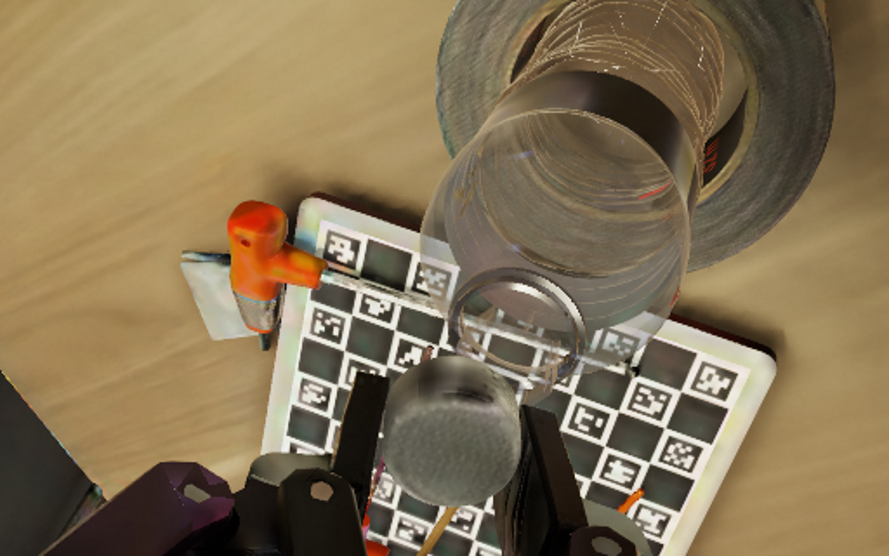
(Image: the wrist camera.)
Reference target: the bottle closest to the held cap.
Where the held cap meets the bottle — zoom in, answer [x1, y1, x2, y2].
[350, 250, 610, 510]
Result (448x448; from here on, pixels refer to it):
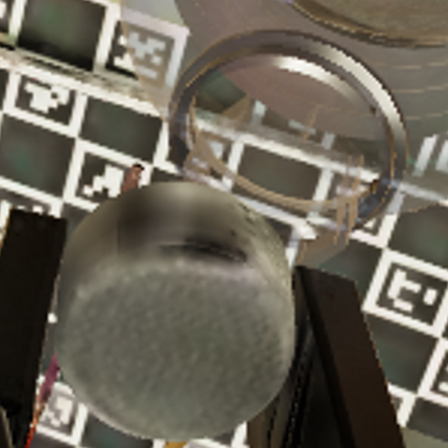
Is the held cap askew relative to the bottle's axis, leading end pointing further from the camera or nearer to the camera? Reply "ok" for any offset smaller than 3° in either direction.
further
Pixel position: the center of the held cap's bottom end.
(174, 283)
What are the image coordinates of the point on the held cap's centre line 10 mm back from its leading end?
(174, 338)
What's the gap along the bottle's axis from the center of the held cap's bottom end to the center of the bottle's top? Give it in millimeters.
17.9 mm
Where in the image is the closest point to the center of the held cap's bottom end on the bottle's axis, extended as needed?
(229, 294)
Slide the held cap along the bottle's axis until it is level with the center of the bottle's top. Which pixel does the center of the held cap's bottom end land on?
(215, 195)
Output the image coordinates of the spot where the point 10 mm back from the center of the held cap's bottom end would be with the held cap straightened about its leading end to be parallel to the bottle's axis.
(149, 338)
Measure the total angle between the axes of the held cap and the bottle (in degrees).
15°
